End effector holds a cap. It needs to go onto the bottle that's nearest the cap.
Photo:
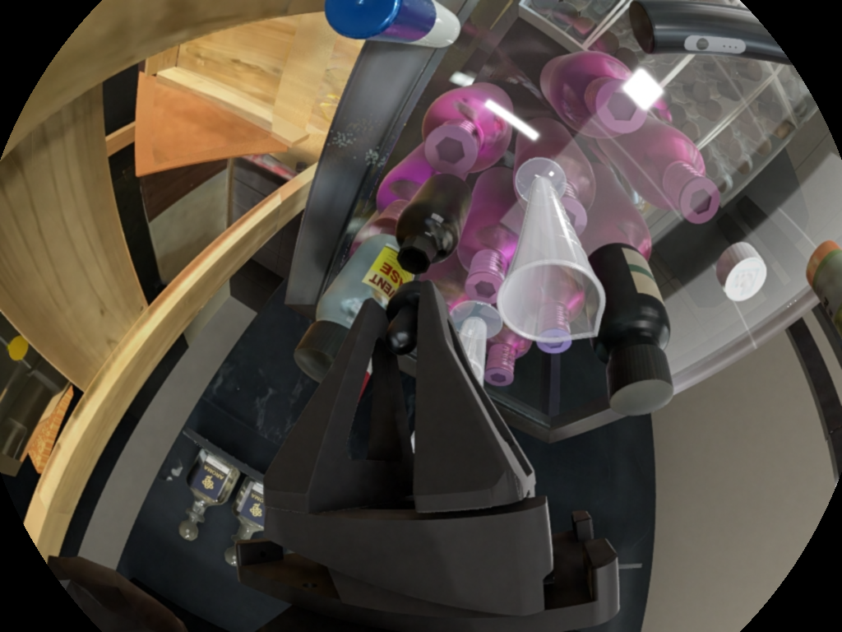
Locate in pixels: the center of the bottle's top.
(413, 260)
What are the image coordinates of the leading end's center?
(417, 303)
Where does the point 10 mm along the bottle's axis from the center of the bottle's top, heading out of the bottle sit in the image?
(406, 273)
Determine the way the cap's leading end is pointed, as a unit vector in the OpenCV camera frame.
[0.17, -0.44, 0.88]
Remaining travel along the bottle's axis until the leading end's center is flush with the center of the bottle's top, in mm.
22 mm
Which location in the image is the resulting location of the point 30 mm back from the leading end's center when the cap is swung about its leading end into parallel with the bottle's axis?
(394, 359)
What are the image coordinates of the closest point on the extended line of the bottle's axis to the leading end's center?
(397, 291)
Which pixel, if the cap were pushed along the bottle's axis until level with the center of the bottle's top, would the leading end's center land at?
(430, 272)
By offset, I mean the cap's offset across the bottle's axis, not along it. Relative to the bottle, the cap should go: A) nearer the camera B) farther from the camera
A
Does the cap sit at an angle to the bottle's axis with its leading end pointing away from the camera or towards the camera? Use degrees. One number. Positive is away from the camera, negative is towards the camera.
21
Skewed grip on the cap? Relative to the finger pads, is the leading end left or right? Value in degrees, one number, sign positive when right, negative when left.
1
